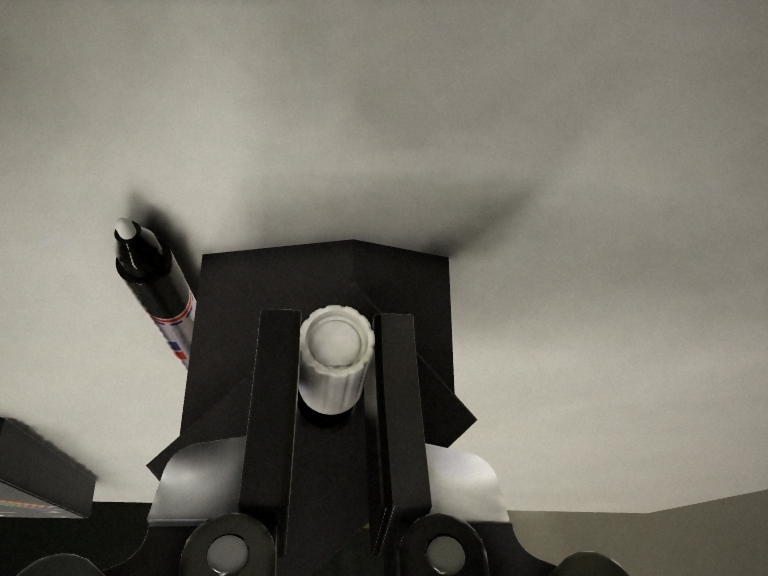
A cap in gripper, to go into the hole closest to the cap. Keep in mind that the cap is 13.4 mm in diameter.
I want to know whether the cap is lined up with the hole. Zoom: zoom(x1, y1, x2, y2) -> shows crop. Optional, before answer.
zoom(220, 310, 410, 500)
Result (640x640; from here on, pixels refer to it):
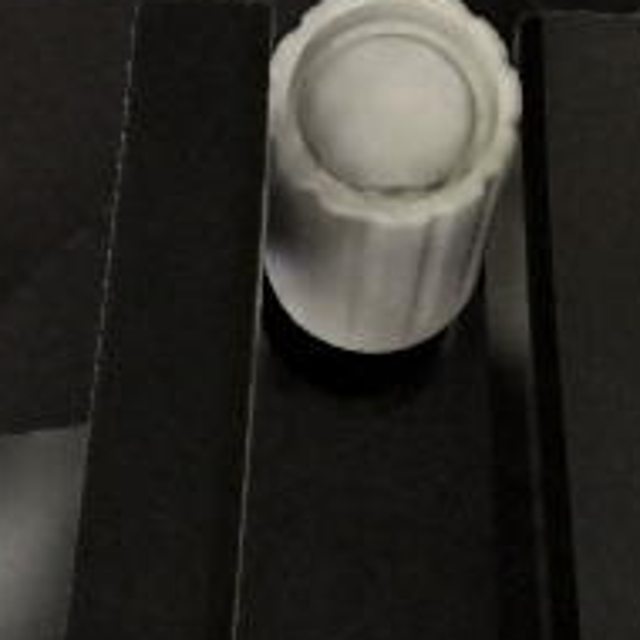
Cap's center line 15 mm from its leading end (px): (383, 173)
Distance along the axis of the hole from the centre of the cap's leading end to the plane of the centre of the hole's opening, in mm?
Unclear when looking along the axis: probably 9 to 25 mm. A look from the side would help.
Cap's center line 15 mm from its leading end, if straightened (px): (370, 251)
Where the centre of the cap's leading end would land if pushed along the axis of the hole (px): (375, 241)
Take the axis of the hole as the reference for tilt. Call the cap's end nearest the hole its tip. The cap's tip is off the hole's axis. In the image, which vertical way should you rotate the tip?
Up
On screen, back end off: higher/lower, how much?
Higher, 16°
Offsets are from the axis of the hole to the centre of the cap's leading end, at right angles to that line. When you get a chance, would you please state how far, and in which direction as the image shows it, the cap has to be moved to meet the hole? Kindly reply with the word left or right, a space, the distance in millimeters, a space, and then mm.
left 1.6 mm
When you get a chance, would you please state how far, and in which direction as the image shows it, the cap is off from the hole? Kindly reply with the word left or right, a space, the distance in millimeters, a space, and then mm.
right 1.6 mm
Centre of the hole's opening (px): (351, 310)
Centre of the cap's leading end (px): (373, 245)
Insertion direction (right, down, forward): [-0.07, 0.12, 0.99]
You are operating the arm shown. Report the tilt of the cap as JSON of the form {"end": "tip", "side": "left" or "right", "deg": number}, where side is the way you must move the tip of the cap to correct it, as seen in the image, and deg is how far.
{"end": "tip", "side": "right", "deg": 3}
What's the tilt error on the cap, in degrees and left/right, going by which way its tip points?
3° left
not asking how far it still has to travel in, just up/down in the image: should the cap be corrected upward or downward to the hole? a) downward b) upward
a
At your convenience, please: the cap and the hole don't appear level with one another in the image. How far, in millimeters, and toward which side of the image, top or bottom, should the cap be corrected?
Toward the bottom, 4.6 mm
